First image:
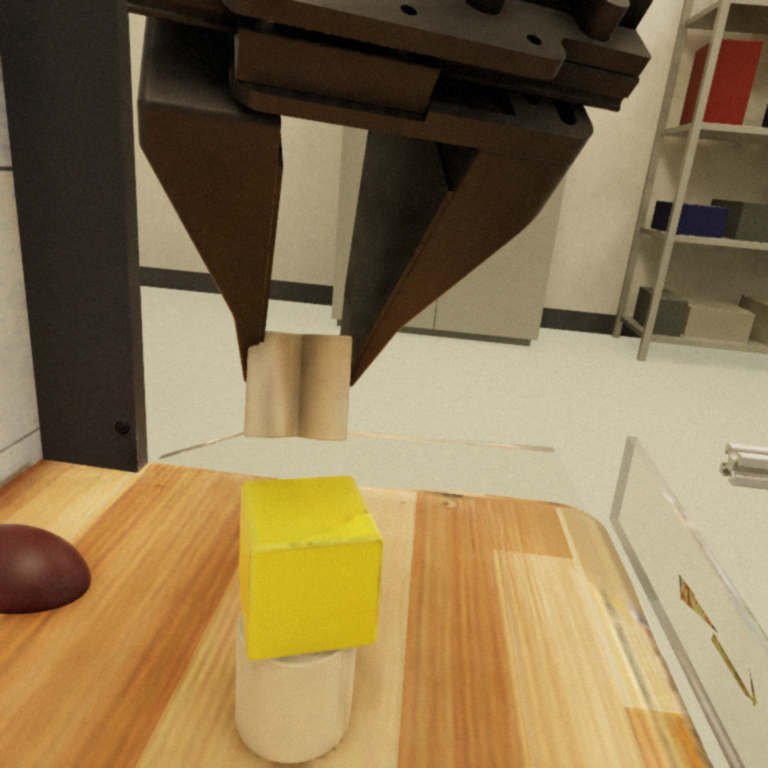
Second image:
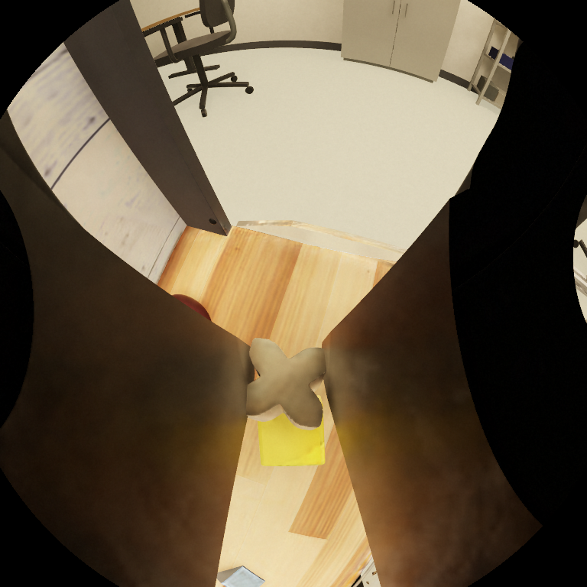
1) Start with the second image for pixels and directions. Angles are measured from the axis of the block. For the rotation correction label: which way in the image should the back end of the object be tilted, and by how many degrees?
Left, 2°

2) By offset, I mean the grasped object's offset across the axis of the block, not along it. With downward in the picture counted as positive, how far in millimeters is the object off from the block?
-20.1 mm

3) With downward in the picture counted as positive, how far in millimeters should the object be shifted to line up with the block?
+20.1 mm

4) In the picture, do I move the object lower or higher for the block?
Move it lower in the picture.

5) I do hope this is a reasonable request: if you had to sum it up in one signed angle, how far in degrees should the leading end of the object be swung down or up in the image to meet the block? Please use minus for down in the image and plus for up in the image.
+18°

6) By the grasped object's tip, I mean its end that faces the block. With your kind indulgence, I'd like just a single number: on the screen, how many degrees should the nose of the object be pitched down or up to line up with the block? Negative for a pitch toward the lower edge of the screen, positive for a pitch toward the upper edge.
+18°

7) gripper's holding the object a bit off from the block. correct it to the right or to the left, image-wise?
to the right

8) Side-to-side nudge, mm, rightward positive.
0.8 mm

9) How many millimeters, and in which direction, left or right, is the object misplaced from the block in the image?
0.8 mm, left

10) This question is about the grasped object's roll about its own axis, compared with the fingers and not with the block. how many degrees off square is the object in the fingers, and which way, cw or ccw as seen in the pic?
13° cw

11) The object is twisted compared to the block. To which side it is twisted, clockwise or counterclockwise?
Clockwise

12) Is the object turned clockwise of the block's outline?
Yes.

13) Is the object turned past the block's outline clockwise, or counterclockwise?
clockwise
